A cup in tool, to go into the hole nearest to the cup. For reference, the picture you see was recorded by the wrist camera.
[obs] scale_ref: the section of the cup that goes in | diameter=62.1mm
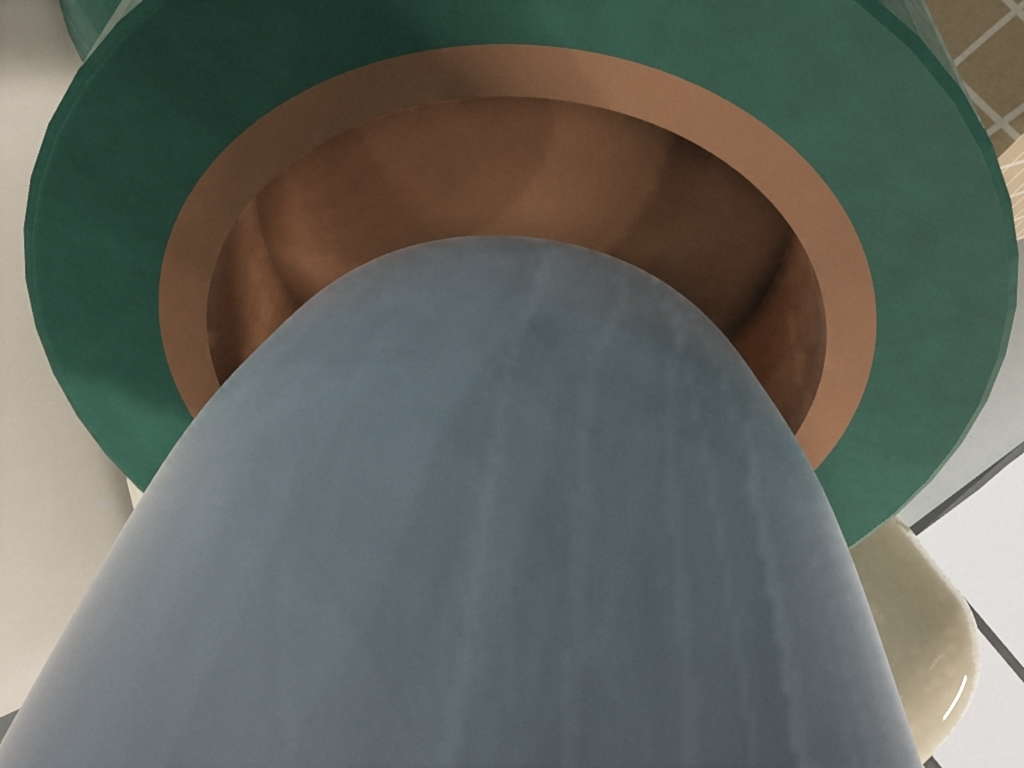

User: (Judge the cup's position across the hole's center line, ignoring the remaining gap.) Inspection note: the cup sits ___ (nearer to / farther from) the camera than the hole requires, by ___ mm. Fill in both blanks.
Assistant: Farther from, 0.9 mm
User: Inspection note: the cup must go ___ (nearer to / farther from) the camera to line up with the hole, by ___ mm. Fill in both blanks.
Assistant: Nearer to, 0.9 mm
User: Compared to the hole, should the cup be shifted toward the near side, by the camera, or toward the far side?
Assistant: Toward the near side, 0.9 mm.
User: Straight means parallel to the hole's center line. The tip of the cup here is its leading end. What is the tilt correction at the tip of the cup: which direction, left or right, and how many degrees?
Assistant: Left, 2°
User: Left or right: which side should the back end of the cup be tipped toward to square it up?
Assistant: Right
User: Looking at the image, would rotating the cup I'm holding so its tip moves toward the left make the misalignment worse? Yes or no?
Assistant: No
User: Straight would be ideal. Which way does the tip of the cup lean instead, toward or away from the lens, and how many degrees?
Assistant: Toward the lens, 3°
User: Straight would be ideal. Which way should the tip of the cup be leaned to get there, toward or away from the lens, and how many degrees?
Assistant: Away from the lens, 3°
